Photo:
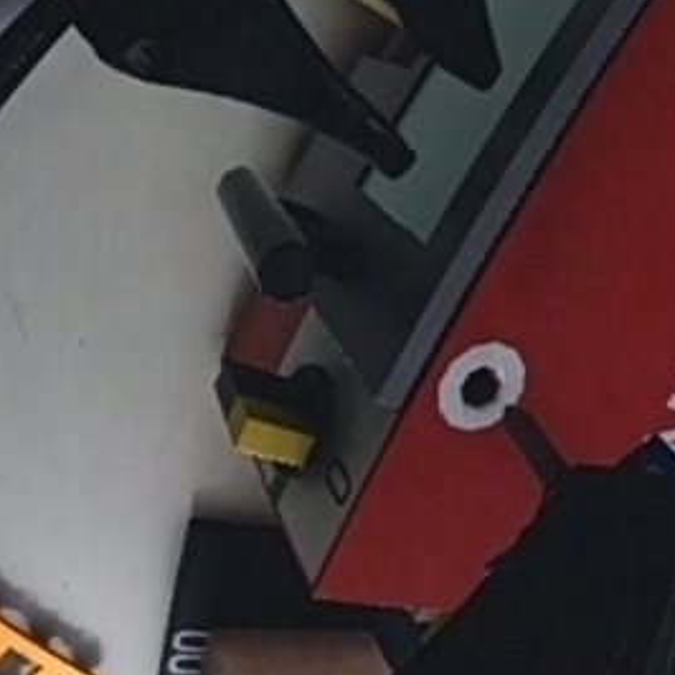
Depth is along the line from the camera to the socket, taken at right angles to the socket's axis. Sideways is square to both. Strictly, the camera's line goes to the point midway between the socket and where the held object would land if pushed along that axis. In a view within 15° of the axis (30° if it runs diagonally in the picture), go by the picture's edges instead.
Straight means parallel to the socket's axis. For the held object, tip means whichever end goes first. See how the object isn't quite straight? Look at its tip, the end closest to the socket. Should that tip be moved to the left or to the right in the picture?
Left
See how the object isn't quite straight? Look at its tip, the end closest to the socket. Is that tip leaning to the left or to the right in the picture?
Right
